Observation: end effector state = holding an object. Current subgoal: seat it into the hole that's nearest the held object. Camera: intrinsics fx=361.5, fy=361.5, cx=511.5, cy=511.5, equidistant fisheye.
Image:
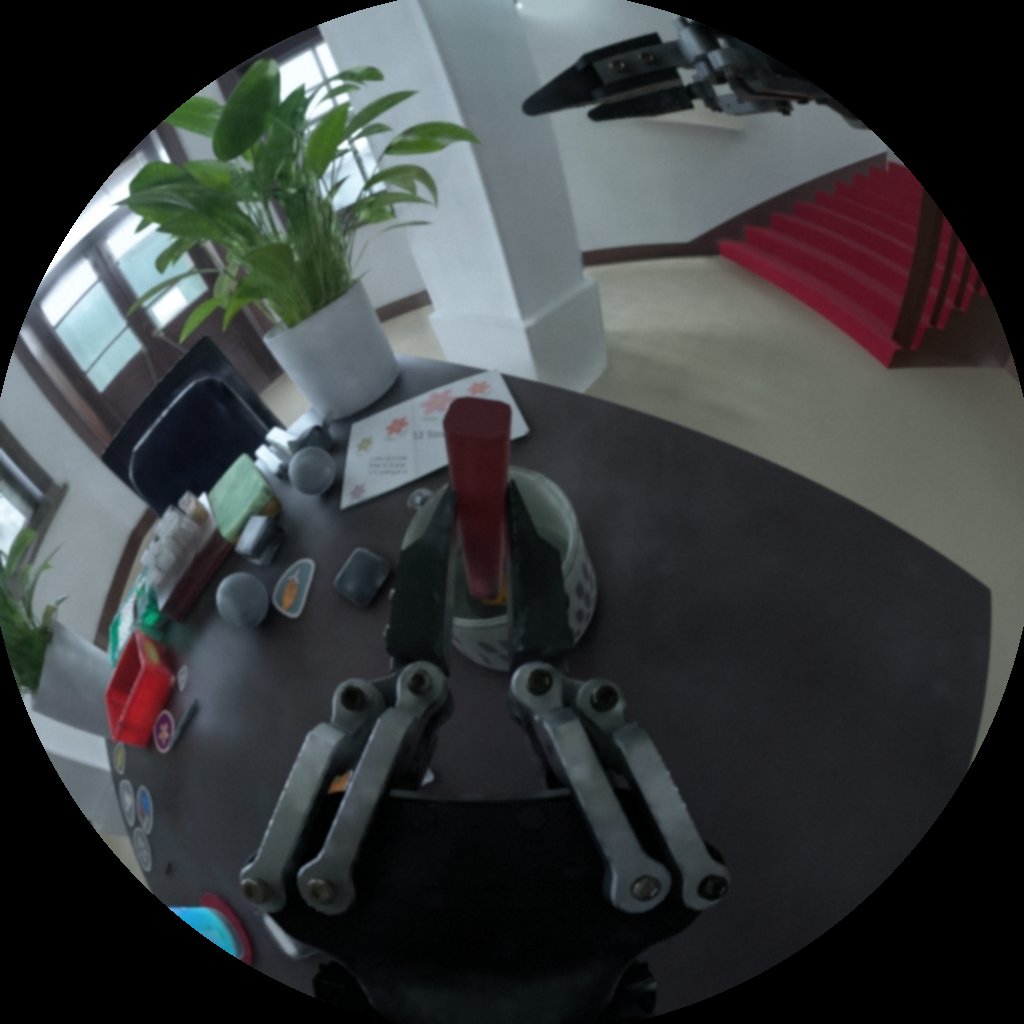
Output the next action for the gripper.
Swing the object's top 16 degrees left and 4 degrees toward the top of the picture, pivoting on its bottom. Twist it 7 degrees counterclockwise, as seen from its top. Shift the object 3.4 mm right and 6.7 mm toward the top of the picture. Then slide it straight in.
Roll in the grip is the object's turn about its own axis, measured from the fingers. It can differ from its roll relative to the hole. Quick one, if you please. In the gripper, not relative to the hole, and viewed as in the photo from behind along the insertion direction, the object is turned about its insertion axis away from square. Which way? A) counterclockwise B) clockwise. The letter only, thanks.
B
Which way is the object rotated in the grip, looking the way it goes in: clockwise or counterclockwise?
clockwise
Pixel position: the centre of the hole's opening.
(500, 588)
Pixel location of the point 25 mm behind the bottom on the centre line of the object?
(484, 568)
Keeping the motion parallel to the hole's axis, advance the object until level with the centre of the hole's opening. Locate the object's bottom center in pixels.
(495, 599)
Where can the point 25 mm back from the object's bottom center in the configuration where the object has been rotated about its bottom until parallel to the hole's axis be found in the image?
(470, 566)
